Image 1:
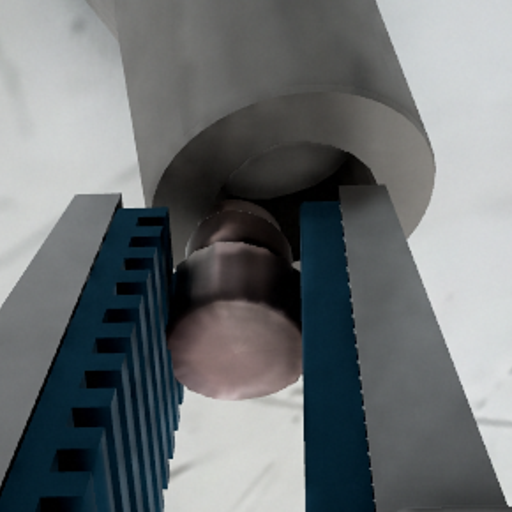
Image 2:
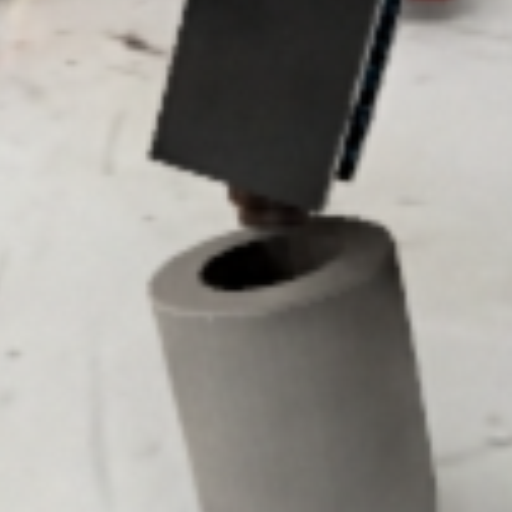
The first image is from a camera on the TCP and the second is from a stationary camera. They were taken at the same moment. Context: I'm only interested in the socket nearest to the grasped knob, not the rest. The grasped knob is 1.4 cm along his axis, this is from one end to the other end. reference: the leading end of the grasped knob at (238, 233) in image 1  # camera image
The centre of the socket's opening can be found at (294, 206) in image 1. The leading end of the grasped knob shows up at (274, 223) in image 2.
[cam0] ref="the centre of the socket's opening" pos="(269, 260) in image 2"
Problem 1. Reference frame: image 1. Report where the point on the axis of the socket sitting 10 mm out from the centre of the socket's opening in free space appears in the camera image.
(318, 296)
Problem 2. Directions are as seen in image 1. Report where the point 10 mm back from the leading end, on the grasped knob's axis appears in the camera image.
(234, 316)
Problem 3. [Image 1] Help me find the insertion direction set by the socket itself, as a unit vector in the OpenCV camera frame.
[-0.18, -0.80, 0.57]
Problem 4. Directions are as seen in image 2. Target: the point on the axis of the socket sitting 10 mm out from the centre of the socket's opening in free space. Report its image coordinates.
(247, 162)
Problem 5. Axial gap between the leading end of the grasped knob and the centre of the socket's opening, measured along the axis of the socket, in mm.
2.0 mm
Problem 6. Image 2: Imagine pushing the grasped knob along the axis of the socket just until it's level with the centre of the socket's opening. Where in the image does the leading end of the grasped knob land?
(278, 242)
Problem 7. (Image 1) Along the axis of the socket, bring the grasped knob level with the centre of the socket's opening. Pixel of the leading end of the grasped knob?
(234, 215)
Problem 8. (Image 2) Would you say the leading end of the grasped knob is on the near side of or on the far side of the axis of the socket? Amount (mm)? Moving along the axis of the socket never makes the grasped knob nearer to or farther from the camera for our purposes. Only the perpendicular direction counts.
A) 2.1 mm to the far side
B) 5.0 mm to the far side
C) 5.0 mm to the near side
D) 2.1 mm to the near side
B
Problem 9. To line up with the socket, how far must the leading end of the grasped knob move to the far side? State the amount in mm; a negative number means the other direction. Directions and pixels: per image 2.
-5.0
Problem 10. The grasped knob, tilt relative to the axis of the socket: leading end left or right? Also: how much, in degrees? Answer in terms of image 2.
left, 11 deg
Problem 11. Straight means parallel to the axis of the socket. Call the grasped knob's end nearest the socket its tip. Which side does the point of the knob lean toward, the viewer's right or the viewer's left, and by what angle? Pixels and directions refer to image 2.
The viewer's left, 11°
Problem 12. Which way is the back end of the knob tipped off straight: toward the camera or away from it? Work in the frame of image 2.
The back end is tipped away from the camera.
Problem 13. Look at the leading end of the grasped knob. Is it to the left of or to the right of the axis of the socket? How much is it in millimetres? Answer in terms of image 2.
right, 1.2 mm
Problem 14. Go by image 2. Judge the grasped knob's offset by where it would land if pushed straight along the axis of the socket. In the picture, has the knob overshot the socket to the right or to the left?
It has overshot to the right.
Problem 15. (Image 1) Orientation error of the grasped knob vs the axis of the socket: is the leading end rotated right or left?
right
